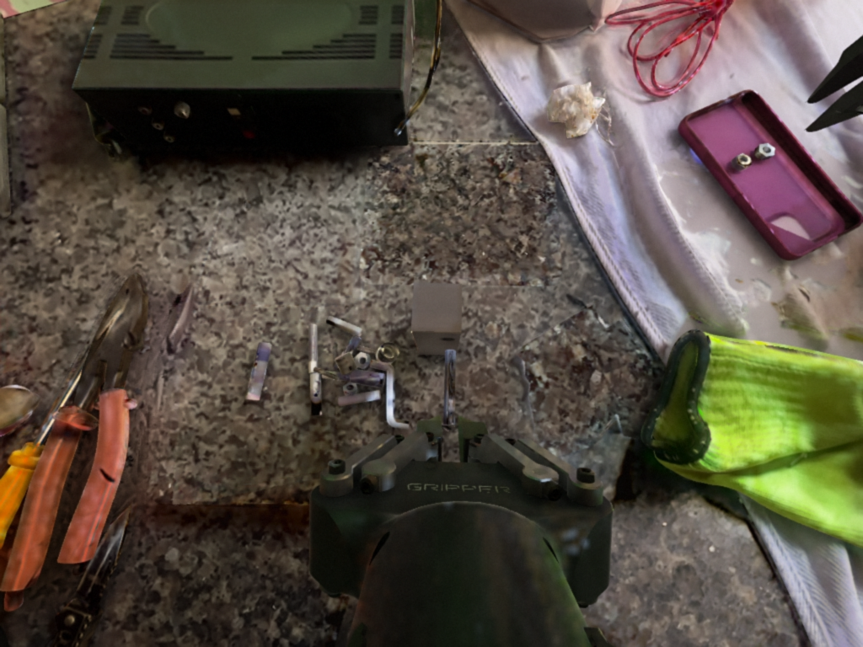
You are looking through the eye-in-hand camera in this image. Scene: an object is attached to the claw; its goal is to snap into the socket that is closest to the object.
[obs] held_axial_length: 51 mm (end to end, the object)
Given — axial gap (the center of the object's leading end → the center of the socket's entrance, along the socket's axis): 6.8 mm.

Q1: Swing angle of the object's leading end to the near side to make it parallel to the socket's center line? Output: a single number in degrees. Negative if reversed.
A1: 0
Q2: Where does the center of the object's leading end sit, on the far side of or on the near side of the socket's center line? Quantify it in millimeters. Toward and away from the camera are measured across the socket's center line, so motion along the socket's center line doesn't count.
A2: Can't tell exactly from this view: somewhere between 6.0 mm to the near side and 7.0 mm to the far side. I'd look again from closer, or from another side.
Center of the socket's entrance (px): [447, 339]
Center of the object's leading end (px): [450, 350]
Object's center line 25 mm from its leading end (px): [449, 389]
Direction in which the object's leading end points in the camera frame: [0.03, -0.97, 0.26]
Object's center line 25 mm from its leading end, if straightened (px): [449, 389]
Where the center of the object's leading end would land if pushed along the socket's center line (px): [450, 340]
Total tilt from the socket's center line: 0 deg
